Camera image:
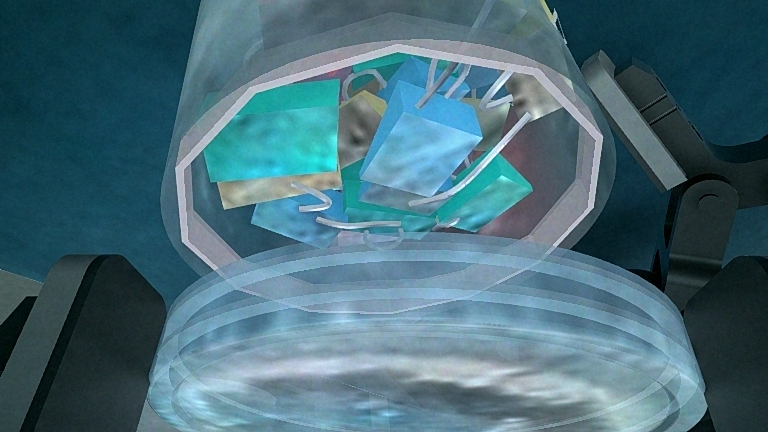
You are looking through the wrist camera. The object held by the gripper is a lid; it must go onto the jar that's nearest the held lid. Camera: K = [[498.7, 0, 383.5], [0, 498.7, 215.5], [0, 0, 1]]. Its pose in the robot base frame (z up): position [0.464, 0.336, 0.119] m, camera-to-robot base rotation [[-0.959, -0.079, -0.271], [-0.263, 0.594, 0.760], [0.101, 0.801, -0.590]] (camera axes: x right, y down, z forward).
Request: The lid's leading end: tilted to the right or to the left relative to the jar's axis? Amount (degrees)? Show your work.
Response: Leading end at (416, 368)
10 mm back along its center line: (416, 417)
If it were straight, that would be at (423, 417)
The difference has a component of 6.7 px to the left
At about 5.01 px/mm, that's 6.7 / 5.01 = 1.3 mm
Its back end leans asin(1.3 / 10) = 7° that way, so its leading end points to the right
=> 7° right

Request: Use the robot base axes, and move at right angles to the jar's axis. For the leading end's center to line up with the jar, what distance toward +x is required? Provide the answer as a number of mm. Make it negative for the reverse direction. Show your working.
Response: Move to the right ≈ -1.0 mm, along [-0.93, -0.36, 0.00]
Move away from the viewer ≈ -11.8 mm, along [-0.36, 0.93, 0.00]
x: -1.0 × -0.93 + -11.8 × -0.36 = 5.2 mm
=> 5.2

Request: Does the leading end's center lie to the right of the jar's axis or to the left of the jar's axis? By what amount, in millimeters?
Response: 1.0 mm right

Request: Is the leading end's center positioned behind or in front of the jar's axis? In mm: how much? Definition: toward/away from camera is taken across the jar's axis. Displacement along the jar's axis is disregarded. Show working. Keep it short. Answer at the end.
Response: Leading end at (416, 368), jar at (392, 224)
Gap along the axis ≈ 29.3 mm
Pushed straight on, it lands at (399, 251)
Its miss has a component of 27.6 px away from the viewer
Scale that way ≈ 2.33 px/mm
Offset = 27.6 / 2.33 = 11.8 mm
=> 11.8 mm behind

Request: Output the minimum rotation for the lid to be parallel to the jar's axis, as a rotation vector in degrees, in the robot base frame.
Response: [2, -7, 0]

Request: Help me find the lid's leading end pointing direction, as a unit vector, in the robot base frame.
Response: [-0.13, -0.04, -0.99]

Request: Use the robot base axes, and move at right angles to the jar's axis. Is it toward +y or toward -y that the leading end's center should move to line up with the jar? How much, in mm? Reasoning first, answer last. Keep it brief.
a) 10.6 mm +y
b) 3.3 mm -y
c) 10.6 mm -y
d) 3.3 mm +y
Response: Move to the right ≈ -1.0 mm, along [-0.93, -0.36, 0.00]
Move away from the viewer ≈ -11.8 mm, along [-0.36, 0.93, 0.00]
y: -1.0 × -0.36 + -11.8 × 0.93 = -10.6 mm
=> c

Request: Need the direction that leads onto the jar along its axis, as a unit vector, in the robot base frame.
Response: [0.00, 0.00, -1.00]

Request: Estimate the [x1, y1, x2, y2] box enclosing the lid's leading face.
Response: [164, 232, 685, 428]

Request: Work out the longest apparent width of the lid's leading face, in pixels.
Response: 520

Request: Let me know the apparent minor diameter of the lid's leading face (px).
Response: 196

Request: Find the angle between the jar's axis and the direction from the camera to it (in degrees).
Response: 55

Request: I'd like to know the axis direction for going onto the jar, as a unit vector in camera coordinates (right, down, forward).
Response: [-0.10, -0.80, 0.59]

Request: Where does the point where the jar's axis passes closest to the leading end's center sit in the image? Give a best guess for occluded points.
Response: (408, 348)
